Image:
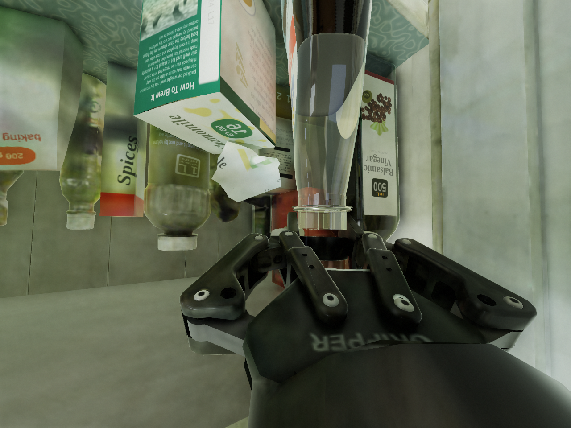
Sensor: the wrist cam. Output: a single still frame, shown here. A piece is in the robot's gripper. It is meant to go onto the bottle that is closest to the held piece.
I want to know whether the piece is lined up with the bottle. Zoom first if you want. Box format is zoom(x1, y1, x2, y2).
zoom(270, 190, 370, 290)
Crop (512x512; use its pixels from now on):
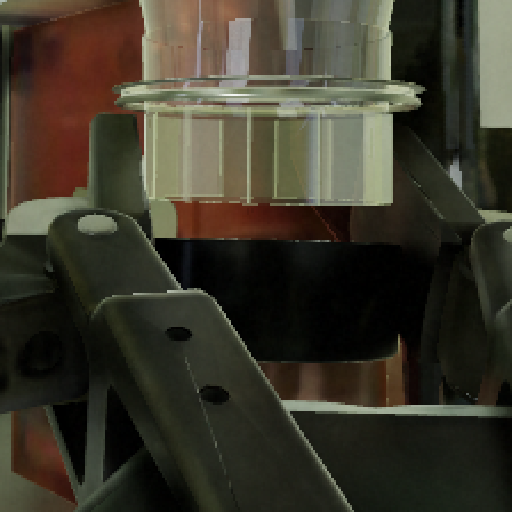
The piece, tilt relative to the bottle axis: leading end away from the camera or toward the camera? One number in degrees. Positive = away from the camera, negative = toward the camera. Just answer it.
4
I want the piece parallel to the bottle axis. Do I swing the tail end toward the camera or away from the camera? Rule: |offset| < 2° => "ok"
Away
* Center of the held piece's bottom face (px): [259, 240]
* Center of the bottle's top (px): [262, 200]
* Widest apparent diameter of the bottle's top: 246 px
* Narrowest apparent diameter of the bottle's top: 7 px
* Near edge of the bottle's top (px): [262, 204]
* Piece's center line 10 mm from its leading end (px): [259, 308]
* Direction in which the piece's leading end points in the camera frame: [0.03, -0.99, 0.12]
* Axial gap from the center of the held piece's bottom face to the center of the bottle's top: 6.3 mm
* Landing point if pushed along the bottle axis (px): [260, 198]
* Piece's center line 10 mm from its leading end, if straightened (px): [258, 307]
